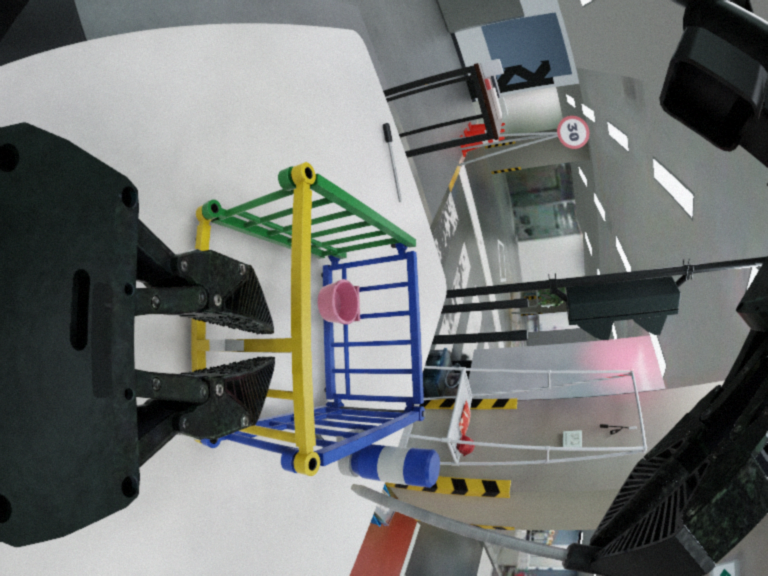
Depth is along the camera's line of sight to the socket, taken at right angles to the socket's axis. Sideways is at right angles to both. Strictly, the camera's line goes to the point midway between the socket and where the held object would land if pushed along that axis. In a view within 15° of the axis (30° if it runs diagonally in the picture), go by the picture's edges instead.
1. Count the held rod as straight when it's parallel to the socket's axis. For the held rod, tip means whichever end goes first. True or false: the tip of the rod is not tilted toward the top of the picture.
False
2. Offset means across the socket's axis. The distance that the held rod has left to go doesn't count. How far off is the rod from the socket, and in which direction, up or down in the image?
7.9 mm down
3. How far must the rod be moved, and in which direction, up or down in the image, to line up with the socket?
7.9 mm up
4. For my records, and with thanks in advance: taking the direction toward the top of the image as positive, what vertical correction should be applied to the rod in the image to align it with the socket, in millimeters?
+7.9 mm
